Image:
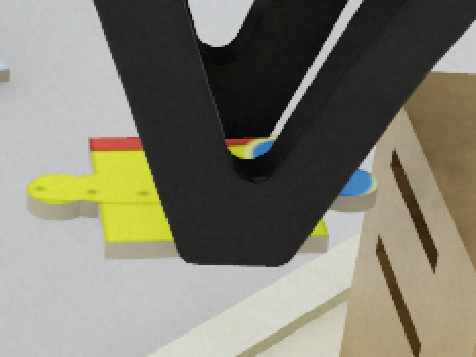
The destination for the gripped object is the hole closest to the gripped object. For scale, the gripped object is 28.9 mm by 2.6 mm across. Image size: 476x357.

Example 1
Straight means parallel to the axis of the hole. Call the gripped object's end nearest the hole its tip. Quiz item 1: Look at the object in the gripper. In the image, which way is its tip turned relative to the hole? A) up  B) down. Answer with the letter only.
A
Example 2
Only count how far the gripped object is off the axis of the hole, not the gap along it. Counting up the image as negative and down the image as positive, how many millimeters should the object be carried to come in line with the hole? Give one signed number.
+2 mm
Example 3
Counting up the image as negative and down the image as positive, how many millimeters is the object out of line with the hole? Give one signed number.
-2 mm
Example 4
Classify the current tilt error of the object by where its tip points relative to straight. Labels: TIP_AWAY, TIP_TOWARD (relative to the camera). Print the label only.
TIP_TOWARD
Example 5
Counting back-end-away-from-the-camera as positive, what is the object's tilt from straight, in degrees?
2 degrees
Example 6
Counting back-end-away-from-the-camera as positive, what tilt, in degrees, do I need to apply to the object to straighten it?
-2 degrees
